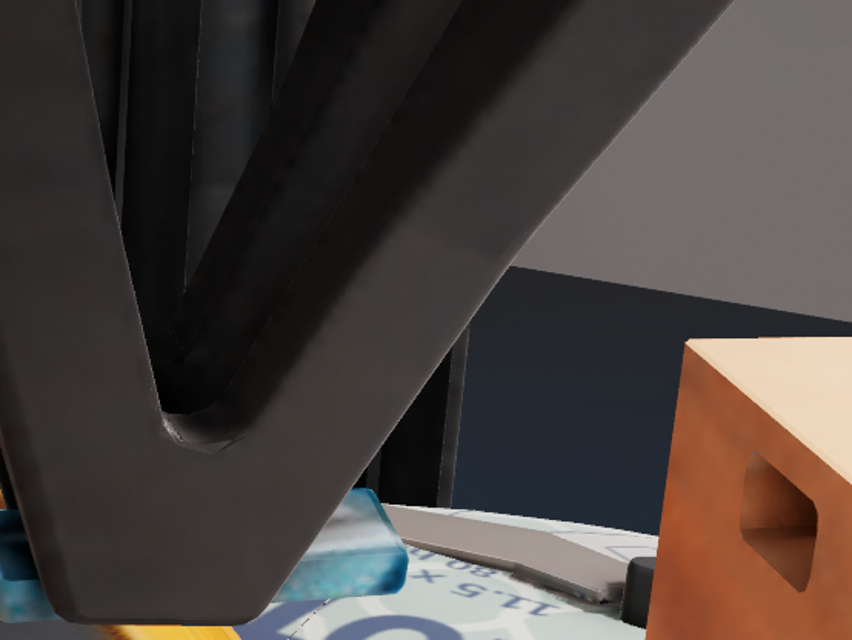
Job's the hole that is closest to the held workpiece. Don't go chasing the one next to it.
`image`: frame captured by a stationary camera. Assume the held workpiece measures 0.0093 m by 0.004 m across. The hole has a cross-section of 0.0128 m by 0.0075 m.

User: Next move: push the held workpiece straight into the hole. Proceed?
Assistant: No. Roll the held workpiece 10 degrees counterclockwise, as seen from its rear end. Then slide it straight in.
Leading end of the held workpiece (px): (391, 539)
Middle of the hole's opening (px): (777, 521)
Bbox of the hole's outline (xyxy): [739, 453, 817, 591]
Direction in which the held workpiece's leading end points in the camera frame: [0.92, -0.07, 0.39]
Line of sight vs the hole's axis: 64 degrees
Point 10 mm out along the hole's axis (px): (658, 526)
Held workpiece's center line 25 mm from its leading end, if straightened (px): (44, 555)
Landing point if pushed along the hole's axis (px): (781, 522)
